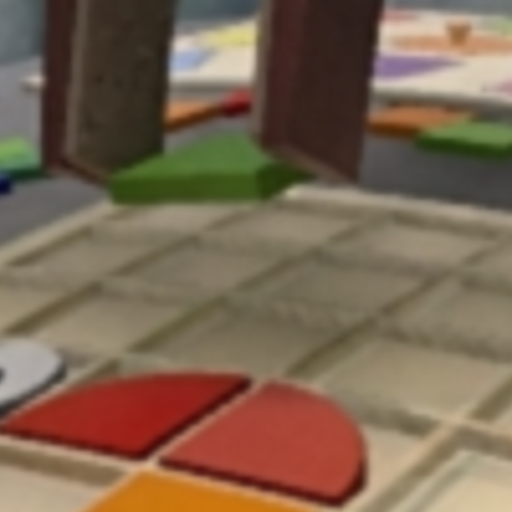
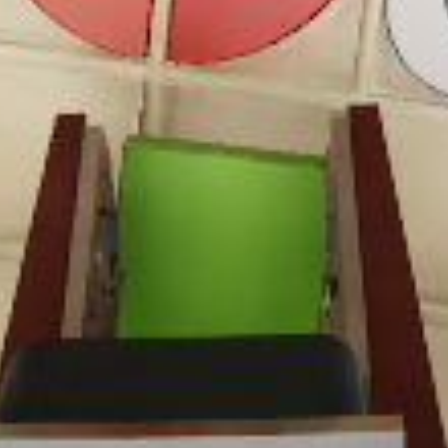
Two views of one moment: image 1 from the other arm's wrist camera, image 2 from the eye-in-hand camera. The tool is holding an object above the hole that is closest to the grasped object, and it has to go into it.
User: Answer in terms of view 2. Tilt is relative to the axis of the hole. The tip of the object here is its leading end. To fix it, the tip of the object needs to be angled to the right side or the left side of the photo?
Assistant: It needs to be angled to the right side.

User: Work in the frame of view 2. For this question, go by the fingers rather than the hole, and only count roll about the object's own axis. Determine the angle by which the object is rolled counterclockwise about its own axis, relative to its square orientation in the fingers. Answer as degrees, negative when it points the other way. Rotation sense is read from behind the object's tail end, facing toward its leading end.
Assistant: -9

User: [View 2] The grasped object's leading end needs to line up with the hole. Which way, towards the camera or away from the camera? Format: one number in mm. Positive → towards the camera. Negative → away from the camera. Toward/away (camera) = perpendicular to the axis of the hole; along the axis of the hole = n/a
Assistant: 0
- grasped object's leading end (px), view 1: (237, 179)
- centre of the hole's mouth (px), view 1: (249, 330)
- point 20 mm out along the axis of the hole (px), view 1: (239, 211)
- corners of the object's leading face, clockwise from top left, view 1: (110, 206), (217, 161), (361, 159), (260, 202)
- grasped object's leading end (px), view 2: (221, 247)
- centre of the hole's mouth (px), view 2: (242, 191)
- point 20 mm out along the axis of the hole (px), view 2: (226, 234)
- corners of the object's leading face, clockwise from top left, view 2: (126, 132), (340, 157), (312, 357), (106, 333)
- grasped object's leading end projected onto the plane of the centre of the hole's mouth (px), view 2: (241, 192)
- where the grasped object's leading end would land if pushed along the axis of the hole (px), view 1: (250, 330)
